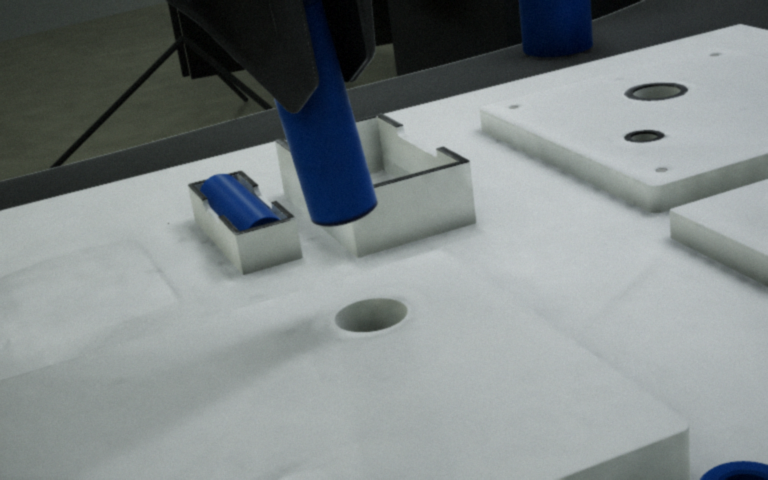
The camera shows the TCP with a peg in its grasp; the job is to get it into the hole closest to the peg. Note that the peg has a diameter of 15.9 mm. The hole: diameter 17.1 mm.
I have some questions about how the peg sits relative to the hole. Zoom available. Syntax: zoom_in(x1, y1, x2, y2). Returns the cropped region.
zoom_in(130, 10, 520, 400)
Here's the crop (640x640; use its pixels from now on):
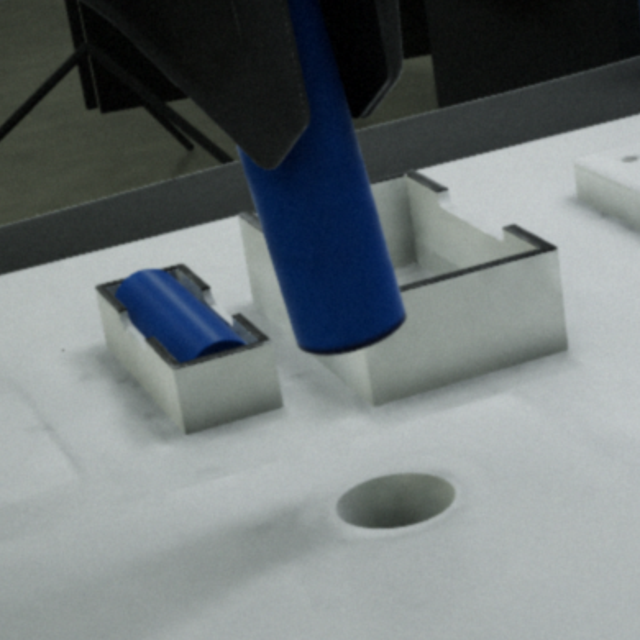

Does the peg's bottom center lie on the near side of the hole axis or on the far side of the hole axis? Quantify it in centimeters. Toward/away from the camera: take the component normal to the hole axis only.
Far side, 0.3 cm

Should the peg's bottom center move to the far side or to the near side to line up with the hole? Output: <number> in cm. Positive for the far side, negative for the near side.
-0.3

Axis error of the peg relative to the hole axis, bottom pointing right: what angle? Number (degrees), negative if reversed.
7
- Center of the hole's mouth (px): (395, 499)
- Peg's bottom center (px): (352, 331)
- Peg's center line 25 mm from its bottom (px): (304, 165)
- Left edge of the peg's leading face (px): (297, 346)
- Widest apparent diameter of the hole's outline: 120 px
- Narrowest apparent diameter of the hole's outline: 52 px
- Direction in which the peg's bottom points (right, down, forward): [0.25, 0.89, 0.38]
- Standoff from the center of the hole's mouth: 2.5 cm
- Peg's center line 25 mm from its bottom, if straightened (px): (326, 161)
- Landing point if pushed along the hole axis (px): (377, 491)
